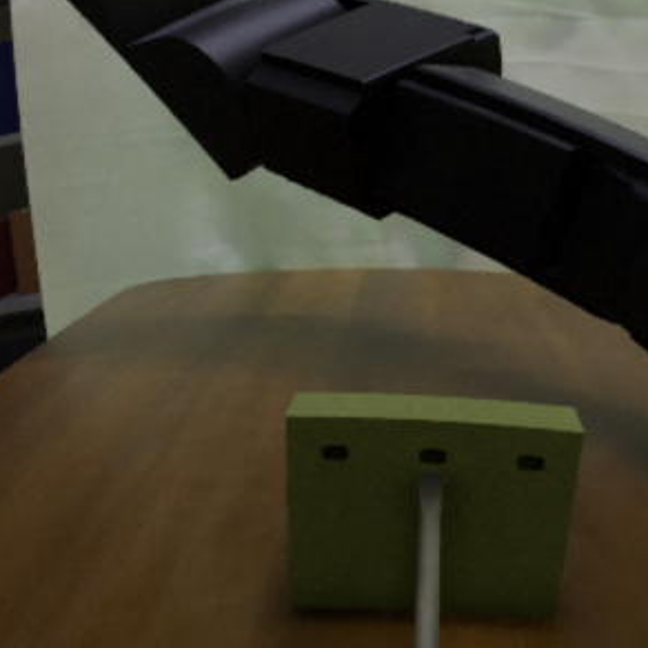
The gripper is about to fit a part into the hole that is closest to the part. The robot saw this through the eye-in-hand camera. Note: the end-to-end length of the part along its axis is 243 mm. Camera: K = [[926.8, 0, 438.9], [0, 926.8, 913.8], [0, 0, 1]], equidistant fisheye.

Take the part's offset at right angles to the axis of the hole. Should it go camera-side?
Yes.
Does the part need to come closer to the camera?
Yes.
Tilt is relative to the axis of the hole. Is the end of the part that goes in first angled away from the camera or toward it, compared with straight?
toward
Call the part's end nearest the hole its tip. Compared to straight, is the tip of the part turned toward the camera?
Yes
